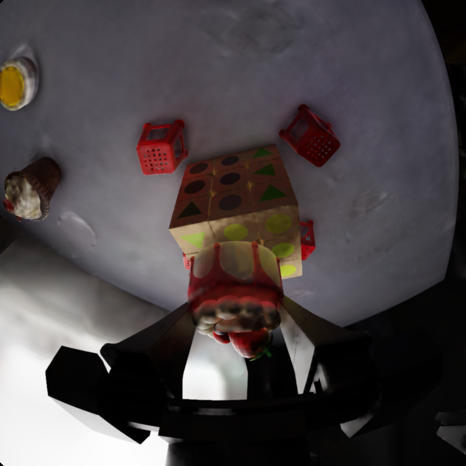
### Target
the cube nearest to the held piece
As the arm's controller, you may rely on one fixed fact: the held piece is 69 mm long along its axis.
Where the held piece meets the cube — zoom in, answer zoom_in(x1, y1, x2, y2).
zoom_in(80, 150, 340, 410)
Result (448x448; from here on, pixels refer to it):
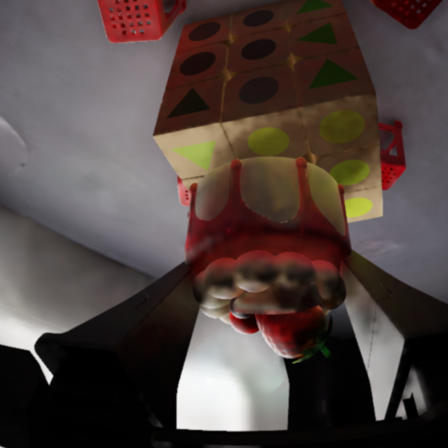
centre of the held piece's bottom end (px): (265, 202)
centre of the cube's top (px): (284, 184)
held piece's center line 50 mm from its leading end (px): (268, 313)
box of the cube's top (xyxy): [150, 91, 383, 242]
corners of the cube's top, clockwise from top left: (150, 137), (379, 91), (383, 218), (223, 242)
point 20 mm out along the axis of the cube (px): (286, 223)
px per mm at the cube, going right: 2.2
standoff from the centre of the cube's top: 9 mm
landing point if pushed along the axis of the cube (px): (264, 184)
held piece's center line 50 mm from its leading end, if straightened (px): (267, 313)

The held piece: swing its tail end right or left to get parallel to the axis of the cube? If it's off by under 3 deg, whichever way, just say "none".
none
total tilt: 1 deg
